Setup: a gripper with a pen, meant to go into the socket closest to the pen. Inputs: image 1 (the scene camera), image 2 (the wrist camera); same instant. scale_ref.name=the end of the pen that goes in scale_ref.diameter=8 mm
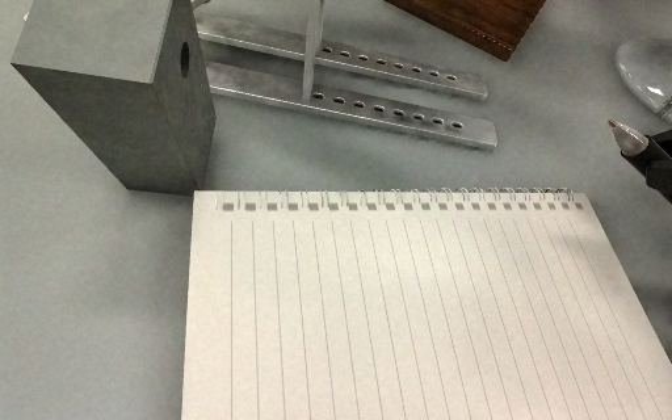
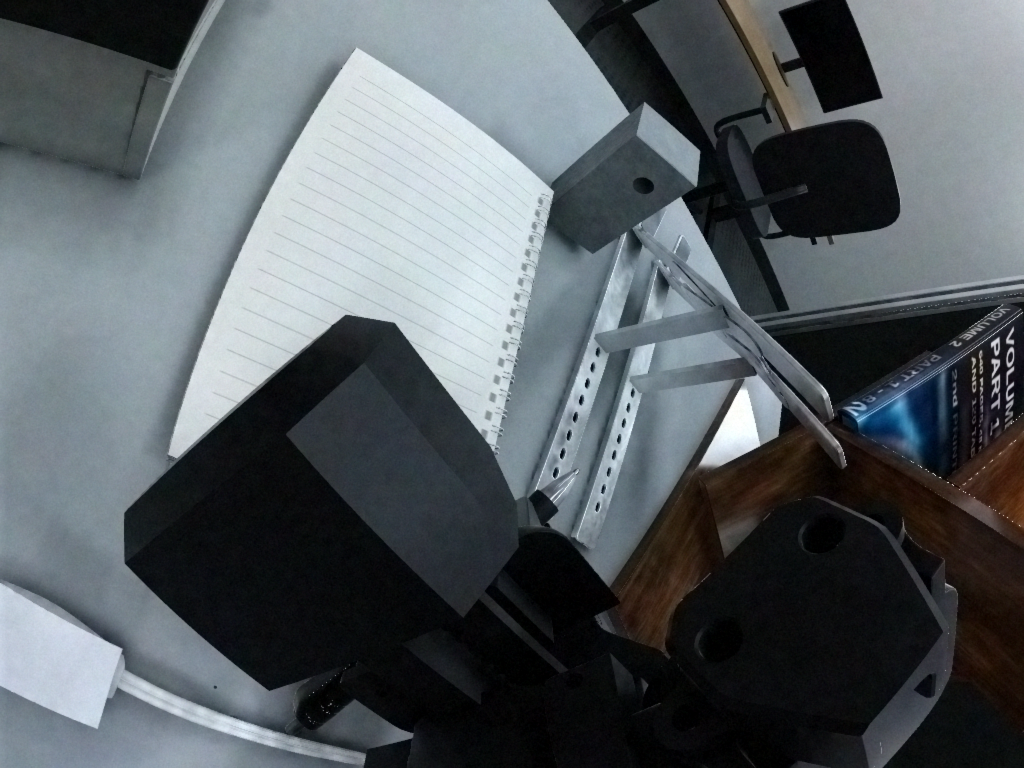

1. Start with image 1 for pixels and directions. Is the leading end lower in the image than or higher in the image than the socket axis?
higher
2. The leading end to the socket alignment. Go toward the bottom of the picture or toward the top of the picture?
down
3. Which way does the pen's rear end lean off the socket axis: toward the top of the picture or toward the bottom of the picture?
down
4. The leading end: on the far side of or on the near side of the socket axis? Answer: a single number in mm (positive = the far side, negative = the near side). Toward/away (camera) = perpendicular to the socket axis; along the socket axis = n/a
1
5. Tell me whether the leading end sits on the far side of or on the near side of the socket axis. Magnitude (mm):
1 mm to the far side
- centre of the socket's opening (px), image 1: [185, 60]
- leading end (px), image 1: [608, 120]
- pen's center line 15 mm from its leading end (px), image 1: [632, 143]
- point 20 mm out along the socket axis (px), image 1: [248, 70]
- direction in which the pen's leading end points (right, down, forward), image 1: [-0.80, -0.55, -0.26]
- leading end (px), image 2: [579, 468]
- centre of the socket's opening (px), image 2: [643, 185]
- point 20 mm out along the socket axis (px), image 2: [637, 210]
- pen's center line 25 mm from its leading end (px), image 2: [531, 516]
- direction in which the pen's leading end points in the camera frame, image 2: [0.71, -0.64, 0.28]
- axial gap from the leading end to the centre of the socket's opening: 154 mm
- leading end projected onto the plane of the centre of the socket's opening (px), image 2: [647, 188]
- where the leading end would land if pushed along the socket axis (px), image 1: [186, 52]
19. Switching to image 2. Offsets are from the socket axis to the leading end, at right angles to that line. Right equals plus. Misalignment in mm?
2 mm
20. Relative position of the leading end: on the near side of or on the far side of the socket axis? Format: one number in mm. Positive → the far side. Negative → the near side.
1
